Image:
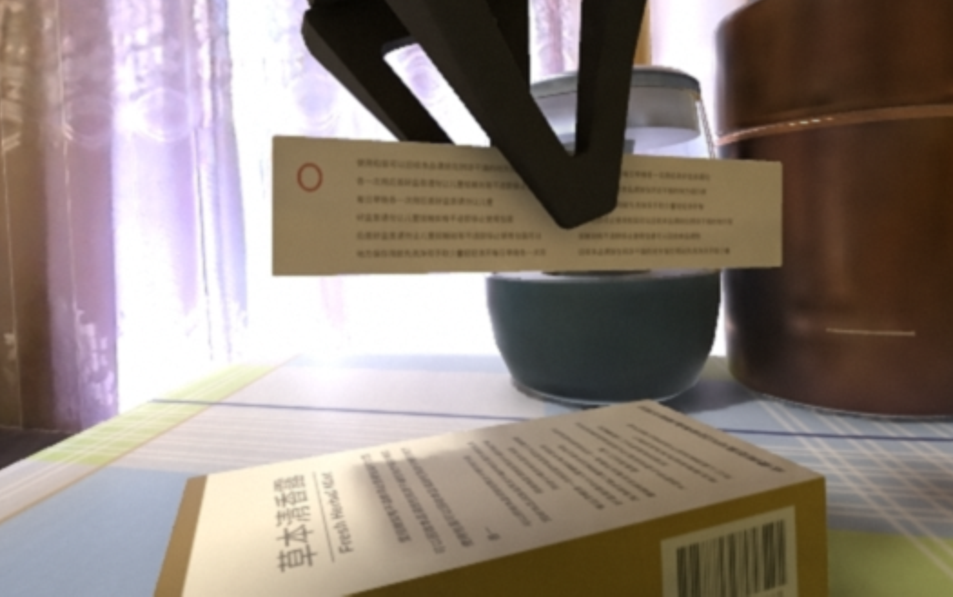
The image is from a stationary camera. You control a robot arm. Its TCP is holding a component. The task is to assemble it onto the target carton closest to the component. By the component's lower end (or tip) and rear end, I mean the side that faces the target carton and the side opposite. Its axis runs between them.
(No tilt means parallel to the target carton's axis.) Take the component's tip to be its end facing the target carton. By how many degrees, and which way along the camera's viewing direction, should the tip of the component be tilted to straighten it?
1.7° away from the camera
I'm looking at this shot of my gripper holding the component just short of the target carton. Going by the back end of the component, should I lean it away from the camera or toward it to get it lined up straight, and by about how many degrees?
Toward the camera, 1.7°
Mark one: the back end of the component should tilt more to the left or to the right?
left
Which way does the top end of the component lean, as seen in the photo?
Right
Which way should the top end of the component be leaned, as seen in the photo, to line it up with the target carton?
Left
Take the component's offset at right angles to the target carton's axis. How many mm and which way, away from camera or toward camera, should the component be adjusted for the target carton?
8.8 mm toward the camera.
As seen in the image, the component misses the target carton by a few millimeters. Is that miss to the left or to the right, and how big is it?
To the right, 12.3 mm
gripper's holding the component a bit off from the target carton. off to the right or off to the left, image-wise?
to the right
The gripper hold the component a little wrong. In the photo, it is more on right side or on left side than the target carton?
Right side
